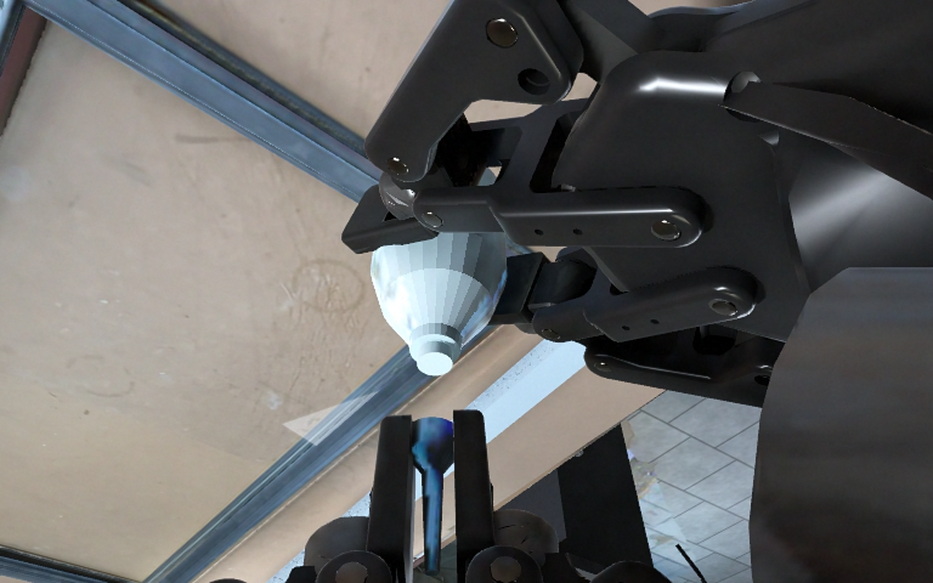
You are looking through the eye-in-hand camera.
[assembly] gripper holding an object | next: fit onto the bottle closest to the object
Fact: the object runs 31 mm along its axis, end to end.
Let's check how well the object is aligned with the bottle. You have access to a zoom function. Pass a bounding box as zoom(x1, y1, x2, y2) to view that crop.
zoom(290, 283, 590, 583)
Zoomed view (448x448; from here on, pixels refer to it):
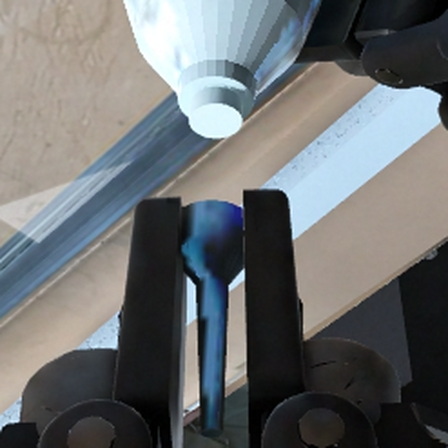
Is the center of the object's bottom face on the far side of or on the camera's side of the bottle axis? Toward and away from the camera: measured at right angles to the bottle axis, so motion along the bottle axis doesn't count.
camera's side
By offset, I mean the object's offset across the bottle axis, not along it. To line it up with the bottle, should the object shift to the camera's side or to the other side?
the other side
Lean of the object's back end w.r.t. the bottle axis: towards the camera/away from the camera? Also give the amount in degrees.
1.0° away
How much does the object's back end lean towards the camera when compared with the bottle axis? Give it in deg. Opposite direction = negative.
-1.0
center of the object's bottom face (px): (212, 225)
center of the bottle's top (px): (215, 121)
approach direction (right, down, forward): [-0.02, -0.68, 0.73]
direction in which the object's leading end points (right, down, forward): [-0.02, -0.70, 0.72]
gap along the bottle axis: 22.4 mm
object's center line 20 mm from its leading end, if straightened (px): (210, 347)
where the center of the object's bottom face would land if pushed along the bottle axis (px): (214, 113)
